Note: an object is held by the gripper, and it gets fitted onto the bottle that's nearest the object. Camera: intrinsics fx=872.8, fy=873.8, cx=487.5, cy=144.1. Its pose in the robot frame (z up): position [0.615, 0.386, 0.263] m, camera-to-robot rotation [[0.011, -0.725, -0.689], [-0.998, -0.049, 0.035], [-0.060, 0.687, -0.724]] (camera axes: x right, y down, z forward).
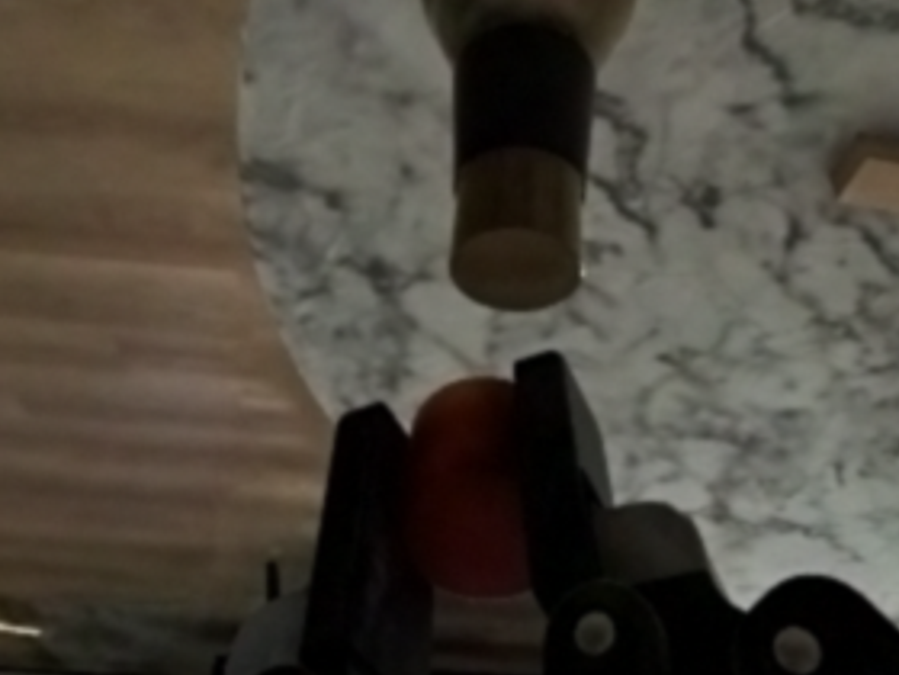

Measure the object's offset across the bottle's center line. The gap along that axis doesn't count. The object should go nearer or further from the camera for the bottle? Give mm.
Nearer, 20.7 mm.
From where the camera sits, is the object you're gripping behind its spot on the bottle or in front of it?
Behind
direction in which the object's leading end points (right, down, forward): [0.06, -0.36, 0.93]
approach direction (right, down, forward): [0.06, -0.69, 0.72]
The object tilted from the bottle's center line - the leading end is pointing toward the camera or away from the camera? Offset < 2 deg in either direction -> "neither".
away
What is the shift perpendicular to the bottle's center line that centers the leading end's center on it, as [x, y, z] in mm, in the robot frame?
[20.6, -3.1, 0.0]
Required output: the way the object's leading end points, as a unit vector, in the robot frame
[-0.38, -0.01, -0.93]
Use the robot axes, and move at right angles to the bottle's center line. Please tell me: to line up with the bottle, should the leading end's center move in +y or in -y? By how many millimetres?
3.1 mm -y
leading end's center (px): [487, 442]
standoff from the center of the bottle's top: 17.8 mm
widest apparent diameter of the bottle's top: 135 px
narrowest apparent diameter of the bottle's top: 84 px
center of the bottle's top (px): [515, 272]
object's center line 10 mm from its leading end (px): [483, 487]
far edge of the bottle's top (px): [512, 313]
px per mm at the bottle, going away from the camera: 4.0
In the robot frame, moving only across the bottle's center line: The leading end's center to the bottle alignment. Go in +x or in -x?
+x
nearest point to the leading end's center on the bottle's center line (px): [510, 372]
